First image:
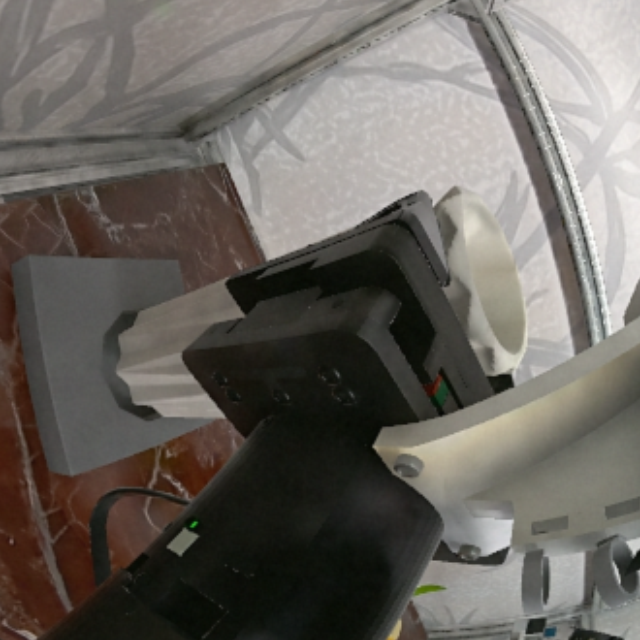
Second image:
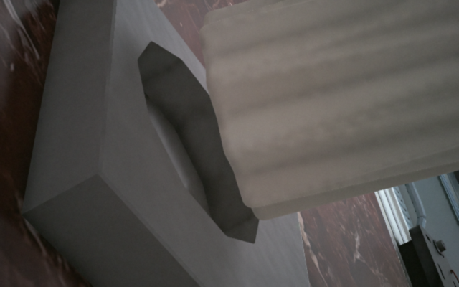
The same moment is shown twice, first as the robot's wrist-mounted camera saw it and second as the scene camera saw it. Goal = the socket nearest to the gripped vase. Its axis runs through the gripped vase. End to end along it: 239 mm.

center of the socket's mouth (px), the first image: (148, 364)
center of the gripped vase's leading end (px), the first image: (164, 361)
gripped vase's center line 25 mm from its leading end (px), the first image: (182, 358)
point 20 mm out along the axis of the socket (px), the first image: (166, 361)
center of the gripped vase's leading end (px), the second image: (228, 118)
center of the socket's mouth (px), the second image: (202, 141)
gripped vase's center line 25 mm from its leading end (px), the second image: (291, 101)
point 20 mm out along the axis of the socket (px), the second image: (246, 118)
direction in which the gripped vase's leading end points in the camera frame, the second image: [-0.96, 0.25, 0.14]
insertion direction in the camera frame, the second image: [-0.85, 0.45, 0.27]
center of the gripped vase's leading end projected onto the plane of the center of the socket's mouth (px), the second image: (197, 135)
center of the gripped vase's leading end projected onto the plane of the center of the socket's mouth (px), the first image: (151, 363)
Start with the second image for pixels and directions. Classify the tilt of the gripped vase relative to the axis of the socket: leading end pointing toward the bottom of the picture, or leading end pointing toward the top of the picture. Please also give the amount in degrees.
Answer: up, 13 degrees
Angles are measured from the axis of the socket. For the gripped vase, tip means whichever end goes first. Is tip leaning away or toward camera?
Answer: toward
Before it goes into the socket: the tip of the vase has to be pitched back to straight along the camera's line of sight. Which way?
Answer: Away from the lens
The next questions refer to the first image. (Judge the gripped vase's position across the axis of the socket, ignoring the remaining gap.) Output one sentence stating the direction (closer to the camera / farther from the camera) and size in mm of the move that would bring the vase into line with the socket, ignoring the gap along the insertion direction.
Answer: Move it 3.7 mm closer to the camera.
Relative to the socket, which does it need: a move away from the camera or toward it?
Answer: toward
